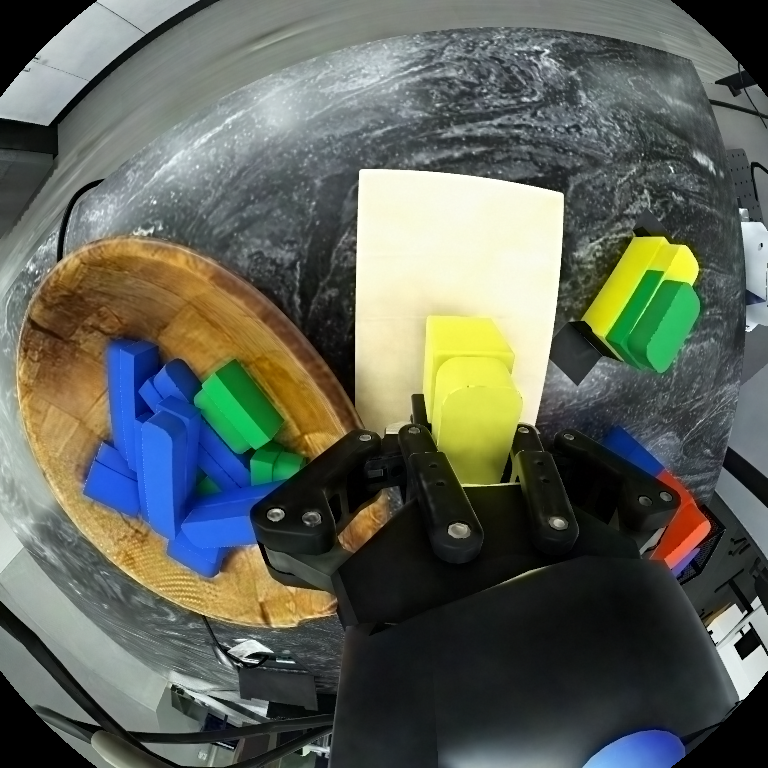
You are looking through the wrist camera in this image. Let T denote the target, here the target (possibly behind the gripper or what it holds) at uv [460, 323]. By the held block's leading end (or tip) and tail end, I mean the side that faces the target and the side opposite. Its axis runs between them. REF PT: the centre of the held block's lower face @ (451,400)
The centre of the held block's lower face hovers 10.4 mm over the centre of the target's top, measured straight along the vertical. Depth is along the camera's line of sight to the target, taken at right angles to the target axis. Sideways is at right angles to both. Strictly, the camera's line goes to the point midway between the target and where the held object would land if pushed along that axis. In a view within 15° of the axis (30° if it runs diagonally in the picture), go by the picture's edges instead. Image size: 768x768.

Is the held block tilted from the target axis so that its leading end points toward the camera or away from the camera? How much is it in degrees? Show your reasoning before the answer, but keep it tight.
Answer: If it were straight, the held block would be seen about 25° from end-on
It's seen about 35° from end-on
Its tail end leans 35 - 25 = 10° away from the camera, so its leading end points toward the camera
Answer: 10 degrees toward
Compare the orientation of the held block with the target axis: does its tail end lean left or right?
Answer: left
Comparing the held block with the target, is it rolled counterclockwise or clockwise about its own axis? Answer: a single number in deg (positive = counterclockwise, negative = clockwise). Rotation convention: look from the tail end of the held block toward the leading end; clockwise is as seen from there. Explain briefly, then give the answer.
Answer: Across its leading end, its midline runs from (422,400) to (479,401)
Matched to the target, that would run from (422,399) to (479,402)
So it's rolled about 2° counterclockwise
Answer: 2
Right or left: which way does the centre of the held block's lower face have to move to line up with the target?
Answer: right
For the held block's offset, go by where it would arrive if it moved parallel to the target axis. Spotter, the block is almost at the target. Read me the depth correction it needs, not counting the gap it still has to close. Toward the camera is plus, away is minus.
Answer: +31.5 mm
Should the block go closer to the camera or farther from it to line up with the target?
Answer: Closer
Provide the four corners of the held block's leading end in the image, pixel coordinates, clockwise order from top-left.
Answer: (426,315), (492,317), (467,463), (417,463)
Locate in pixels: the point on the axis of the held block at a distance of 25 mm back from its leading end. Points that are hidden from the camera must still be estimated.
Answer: (457,430)
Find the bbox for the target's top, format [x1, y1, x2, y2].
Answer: [354, 168, 564, 454]
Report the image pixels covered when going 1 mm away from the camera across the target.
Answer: 1.8
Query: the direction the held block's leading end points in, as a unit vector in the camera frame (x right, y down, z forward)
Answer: [0.05, -0.52, 0.85]
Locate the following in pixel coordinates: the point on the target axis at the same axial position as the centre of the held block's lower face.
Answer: (463,327)
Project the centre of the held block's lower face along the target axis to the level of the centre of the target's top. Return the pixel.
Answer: (448,393)
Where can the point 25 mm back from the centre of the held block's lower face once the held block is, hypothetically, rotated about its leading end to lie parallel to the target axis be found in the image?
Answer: (459,422)
